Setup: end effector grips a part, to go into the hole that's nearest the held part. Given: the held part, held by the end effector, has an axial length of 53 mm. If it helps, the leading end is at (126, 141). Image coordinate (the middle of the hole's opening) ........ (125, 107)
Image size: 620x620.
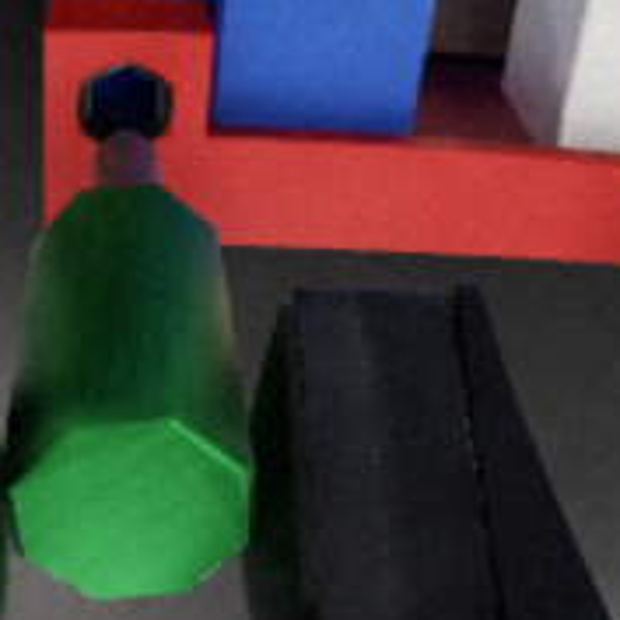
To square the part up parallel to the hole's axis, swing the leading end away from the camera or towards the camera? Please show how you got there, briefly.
Leading end at (126, 141)
50 mm back along its center line: (130, 484)
If it were straight, that would be at (130, 540)
The difference has a component of 52.9 px towards the camera
At about 11.37 px/mm, that's 52.9 / 11.37 = 4.7 mm
Its rear end leans asin(4.7 / 50) = 5° that way, so its leading end points away from the camera
Answer: Towards

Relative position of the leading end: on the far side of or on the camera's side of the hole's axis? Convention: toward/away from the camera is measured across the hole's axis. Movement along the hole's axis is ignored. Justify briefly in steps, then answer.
Leading end at (126, 141), hole at (125, 107)
Gap along the axis ≈ 3.1 mm
Pushed straight in, it lands at (125, 127)
Its miss has a component of 19.4 px away from the camera
Scale that way ≈ 9.03 px/mm
Offset = 19.4 / 9.03 = 2.1 mm
Answer: Far side
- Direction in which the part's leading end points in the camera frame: [-0.03, -0.60, 0.80]
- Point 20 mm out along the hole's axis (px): (126, 216)
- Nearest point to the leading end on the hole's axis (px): (125, 121)
